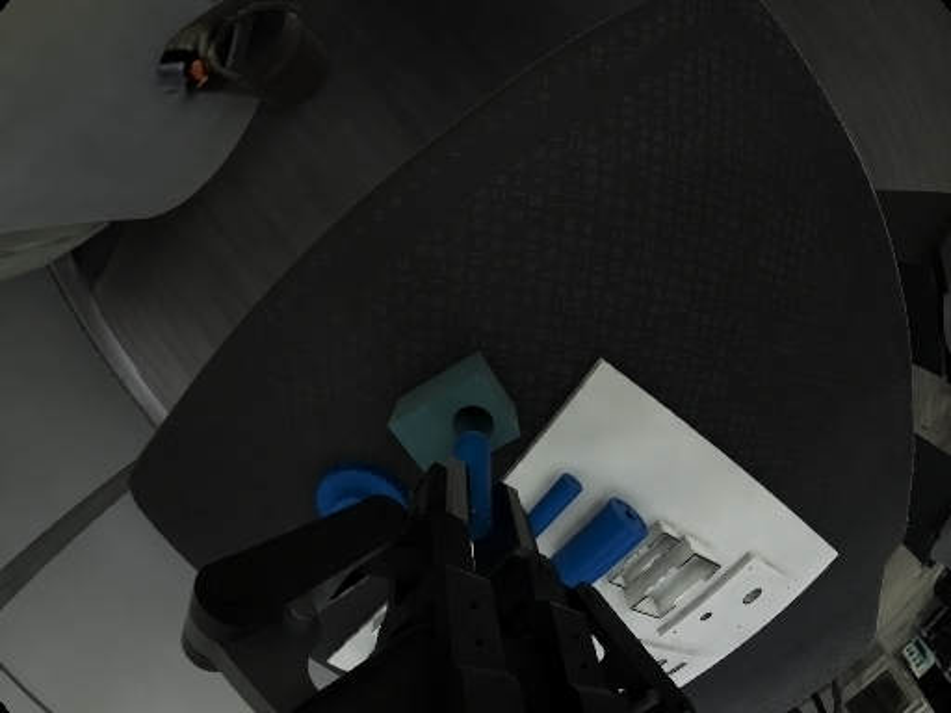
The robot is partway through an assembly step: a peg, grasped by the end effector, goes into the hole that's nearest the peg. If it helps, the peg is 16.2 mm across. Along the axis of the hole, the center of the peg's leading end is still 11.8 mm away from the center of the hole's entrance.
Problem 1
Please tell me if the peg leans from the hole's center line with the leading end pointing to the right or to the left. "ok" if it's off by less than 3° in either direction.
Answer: ok
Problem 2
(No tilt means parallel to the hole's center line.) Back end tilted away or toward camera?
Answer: away
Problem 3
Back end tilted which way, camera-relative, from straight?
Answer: Away from the camera.
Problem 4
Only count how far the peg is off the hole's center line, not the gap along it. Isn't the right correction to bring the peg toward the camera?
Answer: Yes
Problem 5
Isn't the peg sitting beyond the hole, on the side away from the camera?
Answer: Yes
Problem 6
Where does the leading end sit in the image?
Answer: [472, 444]
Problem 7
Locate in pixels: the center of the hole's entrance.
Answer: [472, 424]
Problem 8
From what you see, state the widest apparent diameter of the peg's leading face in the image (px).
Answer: 36 px
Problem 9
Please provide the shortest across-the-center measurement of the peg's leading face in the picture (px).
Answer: 29 px
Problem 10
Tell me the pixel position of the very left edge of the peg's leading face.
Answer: [454, 444]
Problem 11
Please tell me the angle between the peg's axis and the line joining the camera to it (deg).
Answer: 35.9°
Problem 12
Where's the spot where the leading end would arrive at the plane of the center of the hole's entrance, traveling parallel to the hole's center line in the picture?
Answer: [472, 432]
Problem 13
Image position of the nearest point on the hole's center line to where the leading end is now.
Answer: [472, 437]
